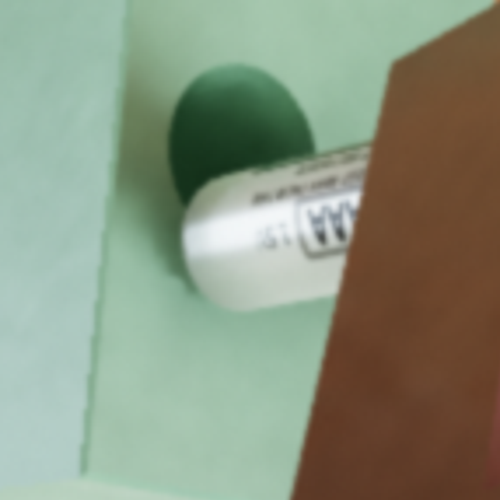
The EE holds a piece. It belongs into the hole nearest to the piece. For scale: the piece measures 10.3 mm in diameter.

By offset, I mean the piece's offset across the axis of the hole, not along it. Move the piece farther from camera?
Yes
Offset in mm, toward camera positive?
4.2 mm
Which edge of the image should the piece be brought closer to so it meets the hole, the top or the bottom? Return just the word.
top
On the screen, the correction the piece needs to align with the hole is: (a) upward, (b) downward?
(a) upward
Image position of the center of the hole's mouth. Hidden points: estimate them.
(244,157)
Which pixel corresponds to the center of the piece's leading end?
(232,244)
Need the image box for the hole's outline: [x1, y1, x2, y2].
[168, 64, 317, 252]
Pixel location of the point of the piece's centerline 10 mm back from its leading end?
(317,225)
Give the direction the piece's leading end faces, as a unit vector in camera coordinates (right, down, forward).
[-0.66, 0.24, 0.71]
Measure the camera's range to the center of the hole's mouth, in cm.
20.7 cm
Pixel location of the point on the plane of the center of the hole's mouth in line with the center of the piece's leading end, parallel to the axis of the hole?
(221,246)
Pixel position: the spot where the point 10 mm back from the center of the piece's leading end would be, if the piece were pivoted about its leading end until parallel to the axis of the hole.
(316,225)
